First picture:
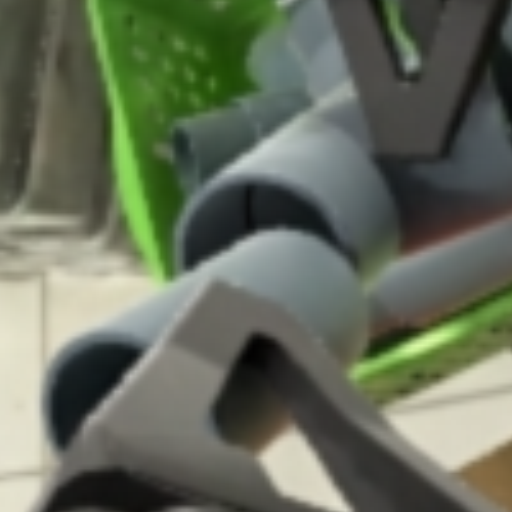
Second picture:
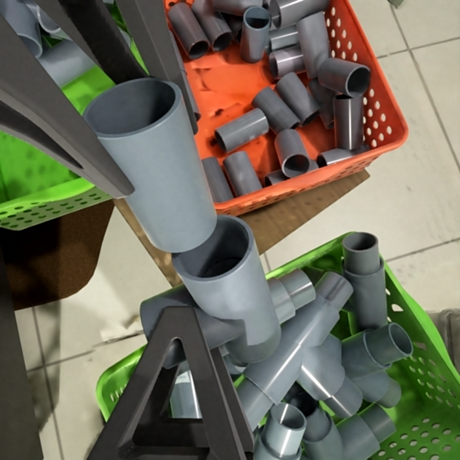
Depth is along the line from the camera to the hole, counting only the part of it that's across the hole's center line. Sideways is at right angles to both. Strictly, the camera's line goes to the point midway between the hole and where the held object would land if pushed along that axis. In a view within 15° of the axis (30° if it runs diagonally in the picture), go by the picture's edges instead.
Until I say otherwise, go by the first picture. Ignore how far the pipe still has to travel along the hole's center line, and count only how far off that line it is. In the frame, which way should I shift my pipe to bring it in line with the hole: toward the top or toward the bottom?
top
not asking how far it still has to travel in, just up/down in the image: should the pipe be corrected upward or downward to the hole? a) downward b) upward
b
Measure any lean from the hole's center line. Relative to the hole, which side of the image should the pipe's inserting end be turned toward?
Left
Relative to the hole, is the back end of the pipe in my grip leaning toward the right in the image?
No
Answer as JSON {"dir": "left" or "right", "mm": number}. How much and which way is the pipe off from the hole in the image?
{"dir": "right", "mm": 10.2}
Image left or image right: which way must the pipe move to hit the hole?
Image left
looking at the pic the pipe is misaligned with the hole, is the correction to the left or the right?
to the left
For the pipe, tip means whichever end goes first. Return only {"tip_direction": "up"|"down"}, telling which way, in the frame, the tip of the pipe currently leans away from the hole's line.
{"tip_direction": "down"}
